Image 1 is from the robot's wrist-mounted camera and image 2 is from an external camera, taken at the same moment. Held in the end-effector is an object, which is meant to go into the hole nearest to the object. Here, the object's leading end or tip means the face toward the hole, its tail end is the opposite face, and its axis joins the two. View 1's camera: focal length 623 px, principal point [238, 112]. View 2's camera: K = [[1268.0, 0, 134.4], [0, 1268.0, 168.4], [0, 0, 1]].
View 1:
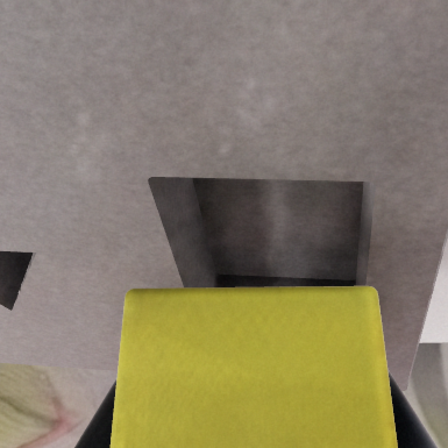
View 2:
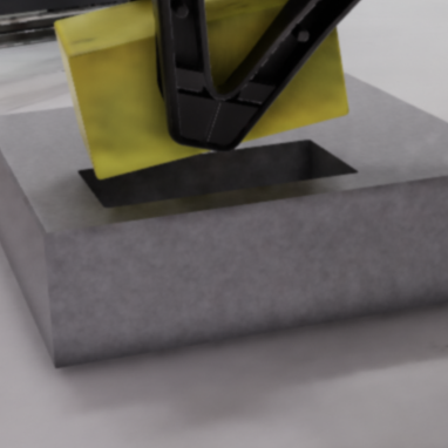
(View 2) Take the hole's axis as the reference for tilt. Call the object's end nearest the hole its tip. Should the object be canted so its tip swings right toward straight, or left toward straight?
Left
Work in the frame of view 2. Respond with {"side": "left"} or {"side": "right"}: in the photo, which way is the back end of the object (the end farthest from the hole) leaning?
{"side": "left"}
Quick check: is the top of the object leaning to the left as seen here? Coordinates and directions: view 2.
Yes.
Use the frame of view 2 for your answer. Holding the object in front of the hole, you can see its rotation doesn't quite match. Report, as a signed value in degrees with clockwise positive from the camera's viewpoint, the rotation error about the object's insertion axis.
+5.0 degrees
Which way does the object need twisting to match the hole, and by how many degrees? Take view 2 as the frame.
Counterclockwise, 5.0°
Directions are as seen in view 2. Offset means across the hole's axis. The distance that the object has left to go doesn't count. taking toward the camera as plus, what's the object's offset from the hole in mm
-2 mm
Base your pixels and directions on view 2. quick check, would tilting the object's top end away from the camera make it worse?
no
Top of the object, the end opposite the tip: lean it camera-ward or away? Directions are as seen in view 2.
Away
